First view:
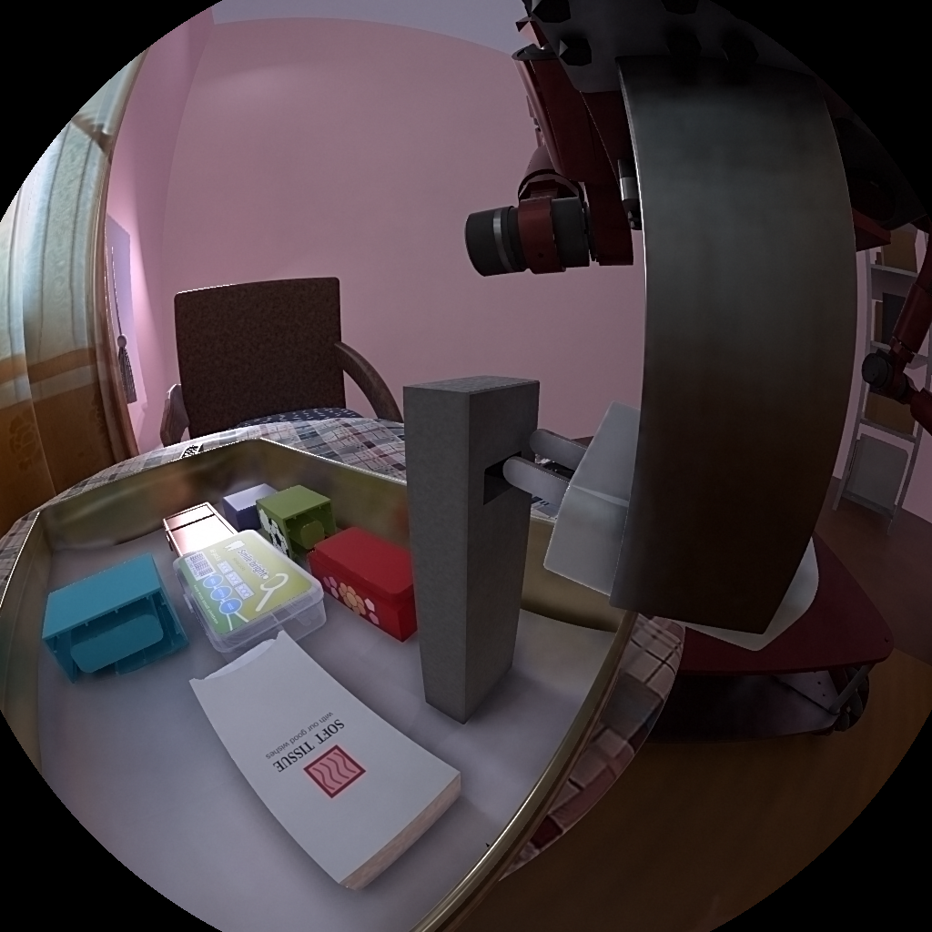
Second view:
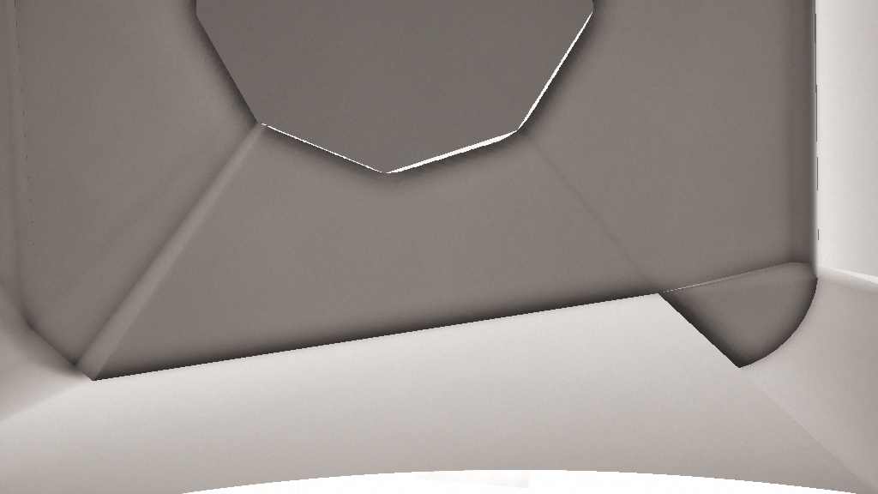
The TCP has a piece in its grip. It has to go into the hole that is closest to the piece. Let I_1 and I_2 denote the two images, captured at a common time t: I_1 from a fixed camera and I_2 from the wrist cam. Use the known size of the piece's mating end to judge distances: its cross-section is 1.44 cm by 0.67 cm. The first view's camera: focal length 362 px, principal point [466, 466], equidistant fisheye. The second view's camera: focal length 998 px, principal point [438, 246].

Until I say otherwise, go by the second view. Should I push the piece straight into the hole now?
No. Tilt the piece's tail end 7 degrees right and 10 degrees to the near side, pivoting on its leading end. Twist it 14 degrees clockwise, as seen from its tail end. Shift the piece 1.5 mm right and 5.6 mm to the far side. Then guide it straight in.

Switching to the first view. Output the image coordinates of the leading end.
[517, 451]

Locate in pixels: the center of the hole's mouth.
[503, 476]

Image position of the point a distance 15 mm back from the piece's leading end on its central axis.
[584, 476]

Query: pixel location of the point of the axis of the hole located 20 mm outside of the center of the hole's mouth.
[593, 499]

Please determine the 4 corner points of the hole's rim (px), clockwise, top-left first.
[484, 469], [521, 450], [519, 482], [483, 505]

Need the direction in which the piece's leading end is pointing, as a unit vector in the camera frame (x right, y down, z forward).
[-0.85, -0.34, 0.39]

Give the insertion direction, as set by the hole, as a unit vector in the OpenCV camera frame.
[-0.81, -0.20, 0.55]

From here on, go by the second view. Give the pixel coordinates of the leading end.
[459, 478]

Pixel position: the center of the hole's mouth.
[472, 463]

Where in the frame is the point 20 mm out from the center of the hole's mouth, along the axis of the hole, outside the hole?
[486, 325]

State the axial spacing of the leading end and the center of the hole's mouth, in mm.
2.0

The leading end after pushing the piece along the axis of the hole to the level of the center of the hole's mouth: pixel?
[458, 492]

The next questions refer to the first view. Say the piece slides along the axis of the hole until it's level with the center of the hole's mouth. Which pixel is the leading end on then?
[508, 449]
